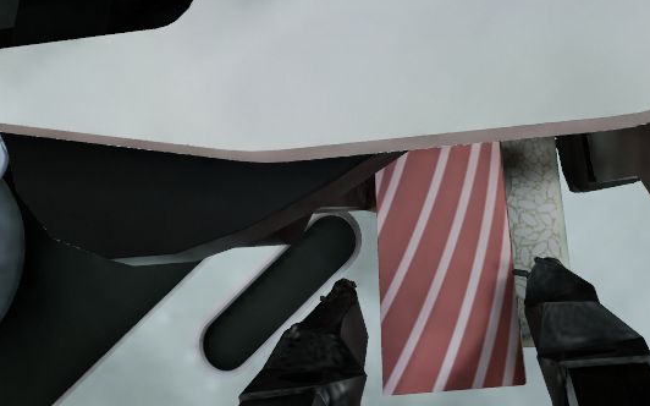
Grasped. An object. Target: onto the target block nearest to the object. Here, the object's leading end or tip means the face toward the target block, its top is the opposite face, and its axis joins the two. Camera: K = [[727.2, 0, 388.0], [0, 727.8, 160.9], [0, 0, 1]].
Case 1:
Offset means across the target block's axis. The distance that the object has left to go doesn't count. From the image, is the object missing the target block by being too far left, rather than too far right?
Yes
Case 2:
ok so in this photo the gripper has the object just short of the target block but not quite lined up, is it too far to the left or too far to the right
too far to the left
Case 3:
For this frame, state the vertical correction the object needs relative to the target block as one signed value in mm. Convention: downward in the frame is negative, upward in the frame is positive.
+5 mm
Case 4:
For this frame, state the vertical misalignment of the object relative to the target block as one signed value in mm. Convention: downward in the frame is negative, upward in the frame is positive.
-5 mm
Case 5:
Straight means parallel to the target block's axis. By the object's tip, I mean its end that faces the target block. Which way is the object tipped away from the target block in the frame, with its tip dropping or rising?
dropping
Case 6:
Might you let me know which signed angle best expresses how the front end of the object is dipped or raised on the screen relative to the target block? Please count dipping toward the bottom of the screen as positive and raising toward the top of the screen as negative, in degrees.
+5°
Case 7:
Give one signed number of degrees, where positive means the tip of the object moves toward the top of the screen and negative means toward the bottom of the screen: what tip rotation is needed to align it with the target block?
5
